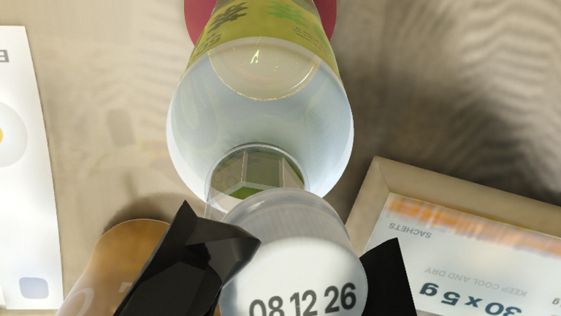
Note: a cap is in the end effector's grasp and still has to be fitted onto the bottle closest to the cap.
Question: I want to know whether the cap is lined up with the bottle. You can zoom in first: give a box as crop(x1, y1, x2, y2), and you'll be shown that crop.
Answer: crop(150, 26, 440, 316)
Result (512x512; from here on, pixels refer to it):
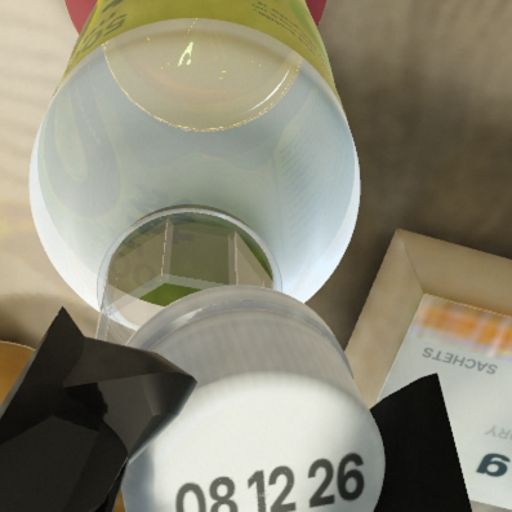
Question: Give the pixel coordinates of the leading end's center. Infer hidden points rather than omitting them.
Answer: [226, 391]
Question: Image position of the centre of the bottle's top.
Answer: [183, 356]
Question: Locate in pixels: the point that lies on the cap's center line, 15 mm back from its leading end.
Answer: [250, 461]
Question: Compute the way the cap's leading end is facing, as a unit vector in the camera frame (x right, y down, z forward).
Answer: [-0.19, -0.39, 0.90]
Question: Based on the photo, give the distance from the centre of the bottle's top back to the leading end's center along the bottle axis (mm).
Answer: 8.5 mm
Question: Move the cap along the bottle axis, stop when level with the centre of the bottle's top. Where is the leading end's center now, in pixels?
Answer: [225, 356]
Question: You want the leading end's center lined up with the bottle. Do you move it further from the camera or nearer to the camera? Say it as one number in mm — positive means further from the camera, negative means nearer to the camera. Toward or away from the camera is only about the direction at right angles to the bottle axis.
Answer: 0.3
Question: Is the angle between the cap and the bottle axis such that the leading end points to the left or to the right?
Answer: Left
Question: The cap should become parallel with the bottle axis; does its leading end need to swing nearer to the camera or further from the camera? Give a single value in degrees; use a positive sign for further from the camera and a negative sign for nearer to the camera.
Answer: -3
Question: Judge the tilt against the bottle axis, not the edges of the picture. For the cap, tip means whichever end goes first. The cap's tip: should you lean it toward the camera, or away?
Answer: toward
